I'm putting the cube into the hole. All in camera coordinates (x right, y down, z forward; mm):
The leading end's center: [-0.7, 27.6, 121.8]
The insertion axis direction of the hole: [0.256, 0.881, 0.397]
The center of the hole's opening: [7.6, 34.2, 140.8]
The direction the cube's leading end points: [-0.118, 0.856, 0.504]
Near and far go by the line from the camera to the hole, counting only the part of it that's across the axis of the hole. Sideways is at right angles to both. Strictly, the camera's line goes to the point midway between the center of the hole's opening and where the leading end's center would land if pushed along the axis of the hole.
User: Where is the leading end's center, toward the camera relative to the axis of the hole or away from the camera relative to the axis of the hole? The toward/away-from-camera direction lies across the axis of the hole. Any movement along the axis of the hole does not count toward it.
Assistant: toward
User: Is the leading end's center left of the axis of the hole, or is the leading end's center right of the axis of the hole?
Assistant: left
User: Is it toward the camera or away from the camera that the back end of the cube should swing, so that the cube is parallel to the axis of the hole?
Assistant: away
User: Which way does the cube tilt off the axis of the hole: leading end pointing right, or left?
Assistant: left
